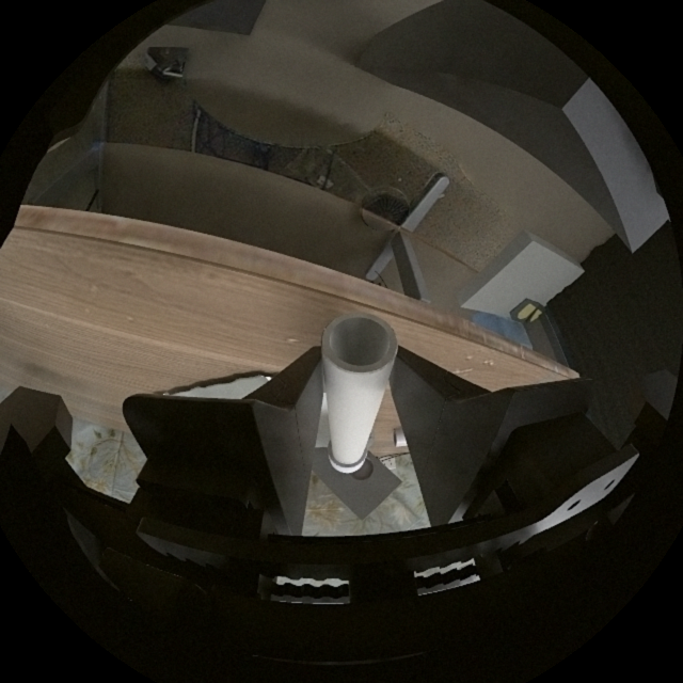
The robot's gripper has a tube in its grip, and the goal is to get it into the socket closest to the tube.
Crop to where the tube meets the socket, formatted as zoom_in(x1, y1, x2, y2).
zoom_in(320, 390, 430, 500)
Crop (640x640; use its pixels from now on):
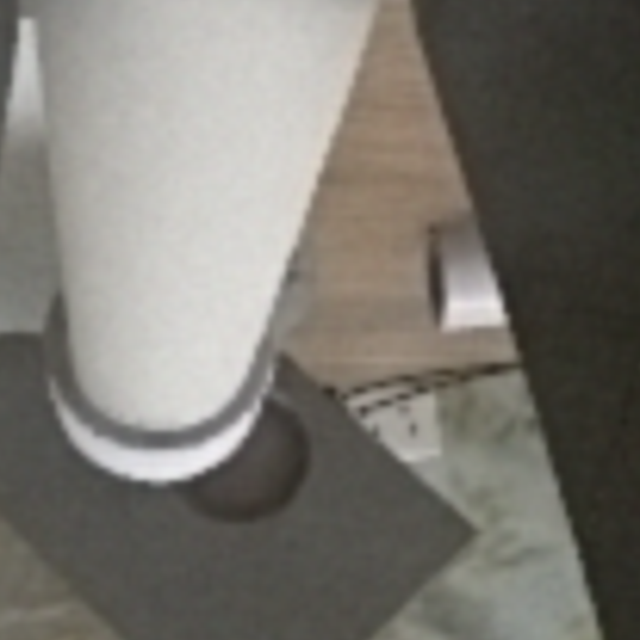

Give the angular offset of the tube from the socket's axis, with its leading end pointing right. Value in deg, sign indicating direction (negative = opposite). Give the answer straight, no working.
-6

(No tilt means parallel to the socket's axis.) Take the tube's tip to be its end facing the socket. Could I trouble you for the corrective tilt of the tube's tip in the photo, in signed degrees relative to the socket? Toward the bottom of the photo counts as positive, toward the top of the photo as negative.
-5°

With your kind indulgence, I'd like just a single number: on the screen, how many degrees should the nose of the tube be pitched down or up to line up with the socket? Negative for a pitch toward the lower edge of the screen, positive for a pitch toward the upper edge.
+5°

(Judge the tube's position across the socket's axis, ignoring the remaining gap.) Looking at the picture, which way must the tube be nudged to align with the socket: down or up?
Down
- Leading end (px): [157, 382]
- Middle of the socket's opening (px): [237, 453]
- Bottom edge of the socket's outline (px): [238, 523]
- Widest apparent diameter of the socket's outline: 147 px
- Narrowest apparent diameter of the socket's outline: 138 px
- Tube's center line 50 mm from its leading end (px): [165, 306]
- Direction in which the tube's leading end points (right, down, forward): [0.00, 0.59, 0.80]

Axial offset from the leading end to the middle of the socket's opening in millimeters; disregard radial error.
Can't tell exactly when looking along the axis: probably 102 to 141 mm. A side view would help.
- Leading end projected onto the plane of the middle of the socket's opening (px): [200, 439]
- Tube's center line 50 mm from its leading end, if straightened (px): [125, 339]
